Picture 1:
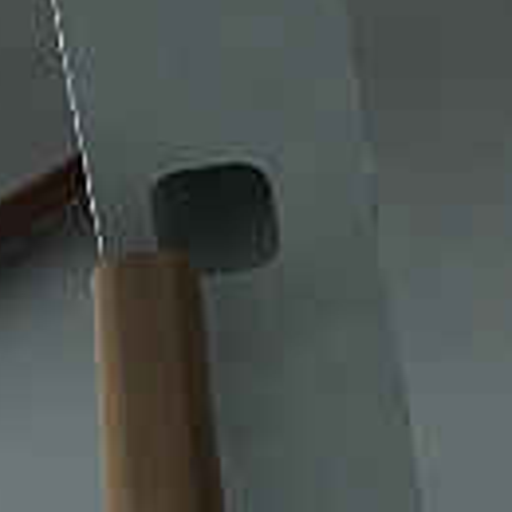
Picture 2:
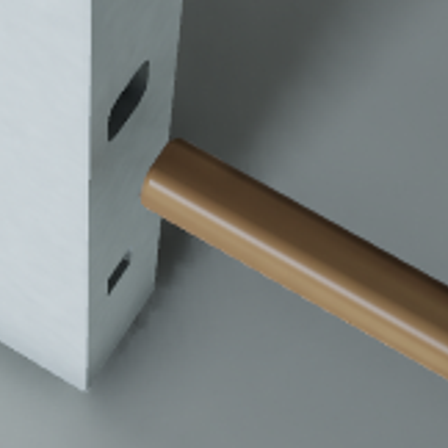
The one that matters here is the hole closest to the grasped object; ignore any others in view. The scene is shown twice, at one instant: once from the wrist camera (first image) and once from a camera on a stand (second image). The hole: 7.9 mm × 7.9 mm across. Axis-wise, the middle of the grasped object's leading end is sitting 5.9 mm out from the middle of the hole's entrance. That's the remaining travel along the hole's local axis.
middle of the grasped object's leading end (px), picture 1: (148, 289)
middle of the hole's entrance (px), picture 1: (214, 220)
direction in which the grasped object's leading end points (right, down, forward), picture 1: [0.04, -0.49, 0.87]
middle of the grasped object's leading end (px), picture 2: (154, 167)
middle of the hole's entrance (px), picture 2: (128, 101)
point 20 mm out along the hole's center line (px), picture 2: (304, 195)
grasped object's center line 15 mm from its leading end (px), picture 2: (288, 243)
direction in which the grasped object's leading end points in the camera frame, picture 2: [-0.84, -0.49, 0.25]
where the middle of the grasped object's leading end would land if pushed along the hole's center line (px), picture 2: (104, 140)
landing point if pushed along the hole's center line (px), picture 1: (146, 245)
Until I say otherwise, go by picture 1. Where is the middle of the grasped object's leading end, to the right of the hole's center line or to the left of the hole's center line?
left
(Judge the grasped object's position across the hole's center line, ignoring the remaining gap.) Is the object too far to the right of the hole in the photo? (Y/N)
N
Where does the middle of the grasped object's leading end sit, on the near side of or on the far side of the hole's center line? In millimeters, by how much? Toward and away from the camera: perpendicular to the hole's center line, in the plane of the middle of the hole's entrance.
2 mm to the far side
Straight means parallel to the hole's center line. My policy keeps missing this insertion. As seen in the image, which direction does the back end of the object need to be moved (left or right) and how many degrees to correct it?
Left, 2 degrees
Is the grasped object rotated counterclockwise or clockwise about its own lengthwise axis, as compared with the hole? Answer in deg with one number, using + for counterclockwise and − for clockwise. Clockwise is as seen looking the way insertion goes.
-2
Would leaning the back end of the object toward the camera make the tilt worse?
No
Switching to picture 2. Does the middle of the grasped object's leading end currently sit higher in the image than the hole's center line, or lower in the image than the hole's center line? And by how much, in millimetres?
5 mm lower
